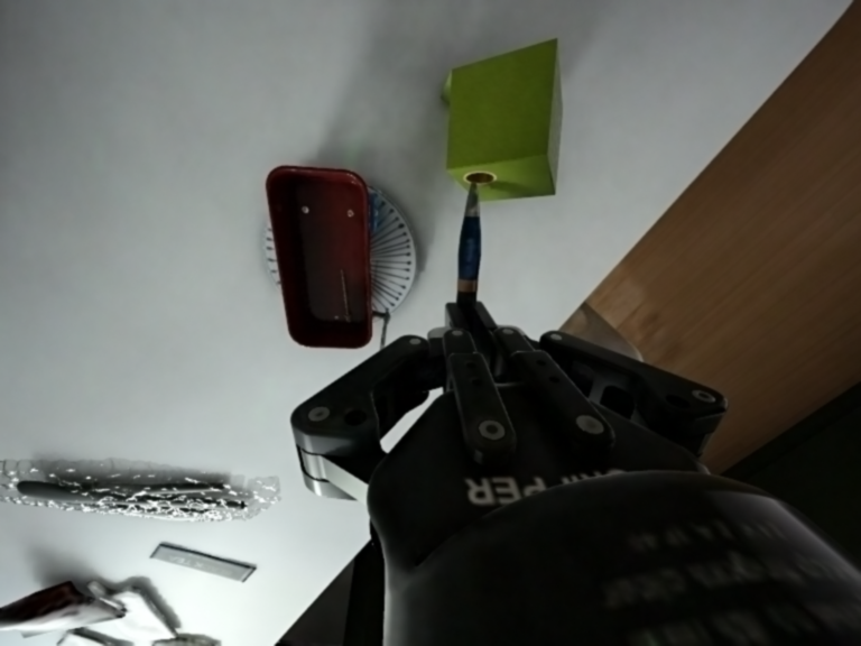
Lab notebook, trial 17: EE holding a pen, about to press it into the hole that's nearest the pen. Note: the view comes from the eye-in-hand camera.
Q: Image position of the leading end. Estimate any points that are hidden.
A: [474, 182]
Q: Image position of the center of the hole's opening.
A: [479, 178]
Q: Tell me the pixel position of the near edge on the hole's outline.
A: [480, 172]
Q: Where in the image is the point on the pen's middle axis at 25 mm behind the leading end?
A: [470, 238]
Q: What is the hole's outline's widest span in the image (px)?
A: 28 px
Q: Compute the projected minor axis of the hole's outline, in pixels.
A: 11 px
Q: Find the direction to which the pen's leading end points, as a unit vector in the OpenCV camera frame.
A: [0.02, -0.93, -0.35]
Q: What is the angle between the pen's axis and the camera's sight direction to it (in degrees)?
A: 85.5°
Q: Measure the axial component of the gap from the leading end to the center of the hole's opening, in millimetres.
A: 1.8 mm
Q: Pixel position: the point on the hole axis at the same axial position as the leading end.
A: [479, 182]
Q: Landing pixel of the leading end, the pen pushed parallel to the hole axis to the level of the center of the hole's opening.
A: [474, 177]
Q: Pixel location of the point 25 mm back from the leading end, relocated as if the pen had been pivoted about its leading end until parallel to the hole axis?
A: [470, 237]
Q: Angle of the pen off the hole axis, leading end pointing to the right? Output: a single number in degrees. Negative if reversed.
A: 0.2
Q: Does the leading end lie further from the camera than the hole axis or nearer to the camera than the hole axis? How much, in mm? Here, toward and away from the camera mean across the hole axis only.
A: Nearer, 0.4 mm
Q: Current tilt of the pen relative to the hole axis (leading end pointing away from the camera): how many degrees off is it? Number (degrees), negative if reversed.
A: -15.4
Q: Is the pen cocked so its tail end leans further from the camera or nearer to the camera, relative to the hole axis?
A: Further
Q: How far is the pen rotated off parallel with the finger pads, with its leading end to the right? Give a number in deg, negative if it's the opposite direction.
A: 0.5
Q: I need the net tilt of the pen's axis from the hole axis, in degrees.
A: 15.4°
